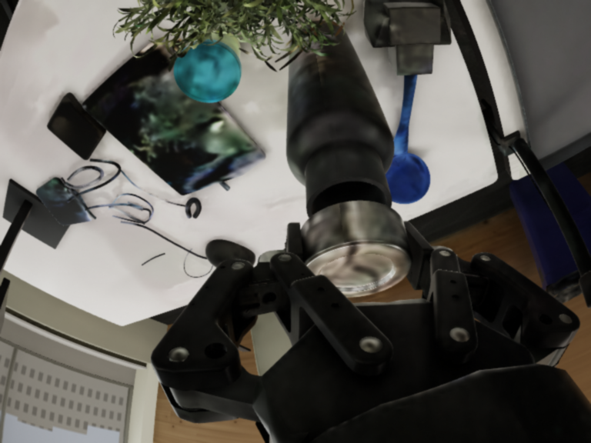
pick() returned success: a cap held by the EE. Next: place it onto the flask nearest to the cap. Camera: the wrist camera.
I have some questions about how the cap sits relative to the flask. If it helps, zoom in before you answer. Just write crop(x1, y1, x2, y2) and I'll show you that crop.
crop(270, 130, 440, 300)
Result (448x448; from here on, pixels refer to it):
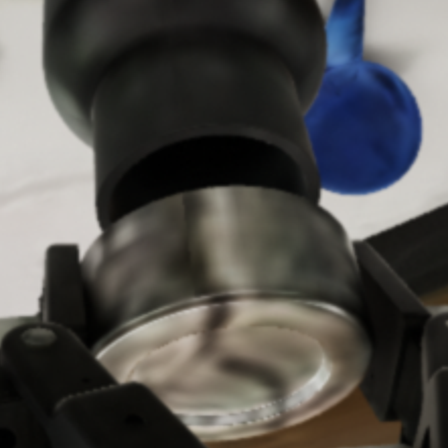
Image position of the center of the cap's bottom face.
x=215, y=278
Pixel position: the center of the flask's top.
x=209, y=207
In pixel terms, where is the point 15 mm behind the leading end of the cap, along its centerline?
x=224, y=342
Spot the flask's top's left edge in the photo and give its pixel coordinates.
x=96, y=224
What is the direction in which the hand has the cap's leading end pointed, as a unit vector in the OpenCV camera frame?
[-0.01, -0.78, 0.62]
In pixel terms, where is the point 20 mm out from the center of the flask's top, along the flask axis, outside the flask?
x=221, y=285
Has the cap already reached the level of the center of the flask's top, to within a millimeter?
No
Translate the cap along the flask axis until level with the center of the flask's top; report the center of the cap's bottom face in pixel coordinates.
x=206, y=214
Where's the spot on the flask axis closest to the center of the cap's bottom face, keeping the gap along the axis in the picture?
x=219, y=271
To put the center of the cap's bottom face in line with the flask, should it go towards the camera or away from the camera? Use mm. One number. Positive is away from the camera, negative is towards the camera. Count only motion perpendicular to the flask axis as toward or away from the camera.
-2.2
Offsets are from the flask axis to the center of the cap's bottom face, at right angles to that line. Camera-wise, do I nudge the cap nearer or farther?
nearer
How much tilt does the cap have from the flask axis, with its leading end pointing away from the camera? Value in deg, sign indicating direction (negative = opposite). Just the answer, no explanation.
1
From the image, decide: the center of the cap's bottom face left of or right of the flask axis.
Left
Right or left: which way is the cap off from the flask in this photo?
It's off to the left.
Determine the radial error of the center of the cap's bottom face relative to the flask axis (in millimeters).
2.4
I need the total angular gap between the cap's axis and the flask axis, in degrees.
1
